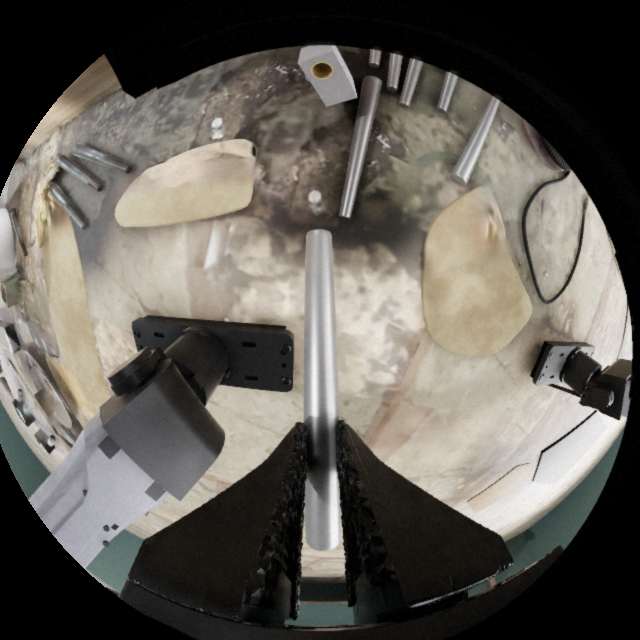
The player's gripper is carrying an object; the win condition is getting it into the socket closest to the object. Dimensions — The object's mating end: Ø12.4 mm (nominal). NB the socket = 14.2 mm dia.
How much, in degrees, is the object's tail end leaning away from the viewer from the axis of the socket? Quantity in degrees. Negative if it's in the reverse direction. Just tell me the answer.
+5
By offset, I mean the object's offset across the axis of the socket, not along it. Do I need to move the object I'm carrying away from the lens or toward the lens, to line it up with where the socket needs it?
I need to move it toward the lens.
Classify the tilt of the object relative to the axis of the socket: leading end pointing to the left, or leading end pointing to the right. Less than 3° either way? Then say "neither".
neither
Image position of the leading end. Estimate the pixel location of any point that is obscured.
[318, 233]
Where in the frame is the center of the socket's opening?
[322, 70]
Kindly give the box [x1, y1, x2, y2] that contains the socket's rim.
[312, 63, 331, 78]
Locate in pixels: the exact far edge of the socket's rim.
[322, 78]
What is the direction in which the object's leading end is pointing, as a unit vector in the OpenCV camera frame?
[-0.01, -1.00, 0.04]
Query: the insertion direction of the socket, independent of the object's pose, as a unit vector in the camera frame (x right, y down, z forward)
[0.00, -0.99, 0.12]
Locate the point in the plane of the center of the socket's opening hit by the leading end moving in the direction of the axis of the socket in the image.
[319, 80]
